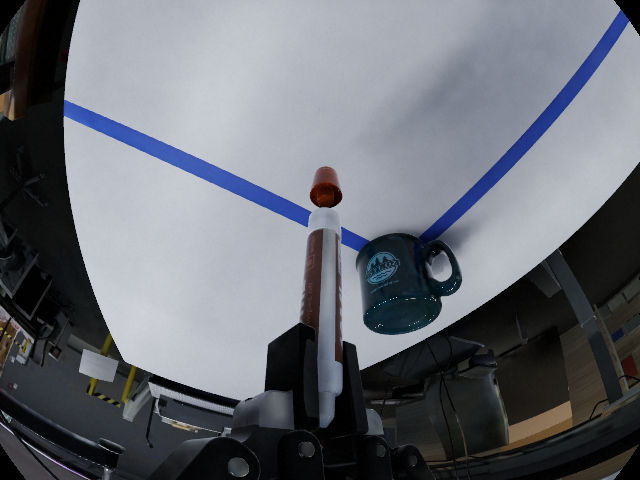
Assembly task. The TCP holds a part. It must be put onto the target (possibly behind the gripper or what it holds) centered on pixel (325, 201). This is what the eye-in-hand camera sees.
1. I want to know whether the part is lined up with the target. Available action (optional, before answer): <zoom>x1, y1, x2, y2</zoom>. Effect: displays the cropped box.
<zoom>270, 180, 370, 280</zoom>
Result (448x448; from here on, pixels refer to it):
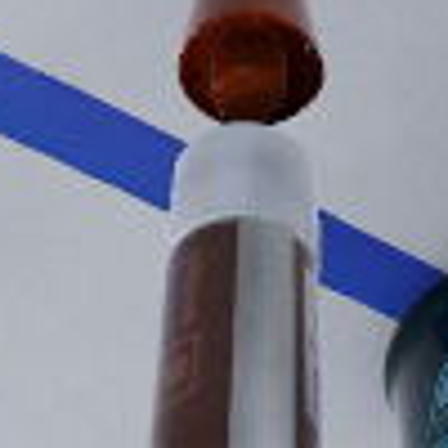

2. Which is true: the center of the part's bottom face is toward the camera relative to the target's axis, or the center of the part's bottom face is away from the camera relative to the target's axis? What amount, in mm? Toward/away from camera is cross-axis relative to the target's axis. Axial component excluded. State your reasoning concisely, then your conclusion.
Leading end at (245, 178), target at (248, 96)
Gap along the axis ≈ 5.9 mm
Pushed straight on, it lands at (246, 148)
Its miss has a component of 52.0 px away from the camera
Scale that way ≈ 6.37 px/mm
Offset = 52.0 / 6.37 = 8.2 mm
Answer: away, 8.2 mm

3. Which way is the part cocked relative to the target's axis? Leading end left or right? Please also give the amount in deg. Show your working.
Leading end at (245, 178)
30 mm back along its center line: (238, 361)
If it were straight, that would be at (242, 358)
The difference has a component of 3.6 px left
At about 9.47 px/mm, that's 3.6 / 9.47 = 0.4 mm
Its rear end leans asin(0.4 / 30) = 1° that way, so its leading end points right
Answer: right, 1°
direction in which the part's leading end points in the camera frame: [0.04, -0.70, 0.71]
